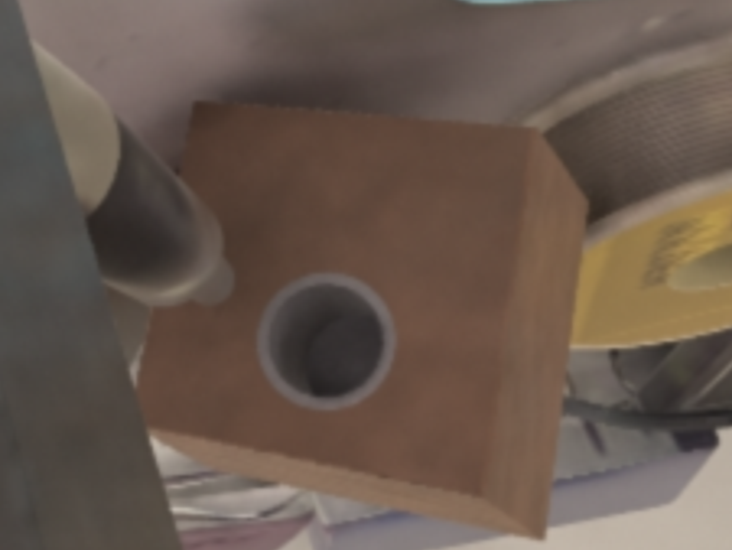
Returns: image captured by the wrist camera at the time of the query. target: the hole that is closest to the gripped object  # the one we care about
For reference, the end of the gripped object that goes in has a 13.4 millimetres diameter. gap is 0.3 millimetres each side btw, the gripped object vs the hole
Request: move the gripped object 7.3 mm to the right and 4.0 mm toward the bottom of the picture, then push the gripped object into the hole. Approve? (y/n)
Yes. It's already straight, so go ahead.
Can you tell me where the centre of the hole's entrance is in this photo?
[324, 340]
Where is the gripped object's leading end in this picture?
[210, 280]
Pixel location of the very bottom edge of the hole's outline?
[334, 397]
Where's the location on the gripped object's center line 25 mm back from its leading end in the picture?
[122, 217]
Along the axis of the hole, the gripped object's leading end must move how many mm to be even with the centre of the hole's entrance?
17.7 mm
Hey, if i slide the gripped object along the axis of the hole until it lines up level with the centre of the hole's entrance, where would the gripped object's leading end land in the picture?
[262, 318]
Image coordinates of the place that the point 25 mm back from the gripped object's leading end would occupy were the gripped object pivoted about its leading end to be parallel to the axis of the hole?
[124, 216]
